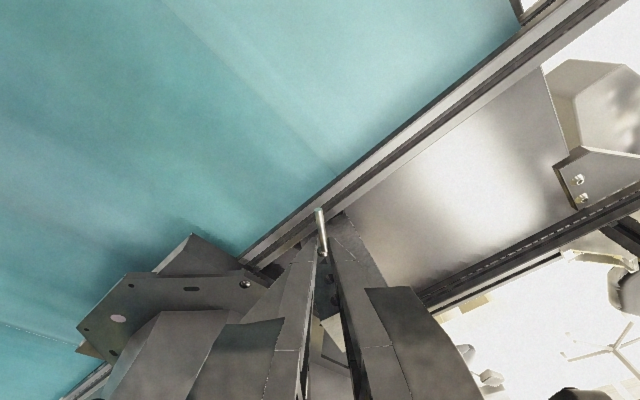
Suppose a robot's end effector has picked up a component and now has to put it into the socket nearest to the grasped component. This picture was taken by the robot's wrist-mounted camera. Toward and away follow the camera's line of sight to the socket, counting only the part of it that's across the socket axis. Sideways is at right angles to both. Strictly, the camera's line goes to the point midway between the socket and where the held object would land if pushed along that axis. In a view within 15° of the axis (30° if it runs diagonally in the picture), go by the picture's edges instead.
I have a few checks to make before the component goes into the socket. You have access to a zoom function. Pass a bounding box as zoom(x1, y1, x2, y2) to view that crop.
zoom(270, 200, 400, 330)
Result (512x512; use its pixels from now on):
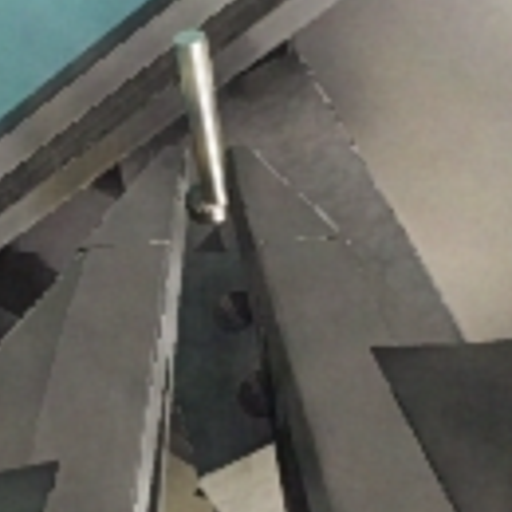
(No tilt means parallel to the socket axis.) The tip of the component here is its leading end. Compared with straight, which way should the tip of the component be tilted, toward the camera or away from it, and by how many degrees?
Away from the camera, 3°
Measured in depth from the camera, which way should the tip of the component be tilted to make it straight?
Away from the camera
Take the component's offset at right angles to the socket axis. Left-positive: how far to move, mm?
4.3 mm
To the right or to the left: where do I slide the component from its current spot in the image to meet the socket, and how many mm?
To the left, 4.3 mm
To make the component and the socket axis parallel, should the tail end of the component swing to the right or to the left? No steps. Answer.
Left
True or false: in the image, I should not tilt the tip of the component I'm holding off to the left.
True
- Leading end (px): (210, 210)
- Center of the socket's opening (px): (235, 311)
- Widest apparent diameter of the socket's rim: 49 px
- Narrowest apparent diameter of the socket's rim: 38 px
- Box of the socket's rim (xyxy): [212, 291, 257, 333]
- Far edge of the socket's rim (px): (226, 295)
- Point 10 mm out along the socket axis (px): (211, 272)
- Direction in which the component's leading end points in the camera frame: [0.14, 0.89, 0.44]
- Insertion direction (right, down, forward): [0.37, 0.76, 0.54]
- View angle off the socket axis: 41°
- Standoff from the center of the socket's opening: 21.8 mm
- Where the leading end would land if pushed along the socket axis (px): (261, 301)
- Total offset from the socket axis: 4.4 mm
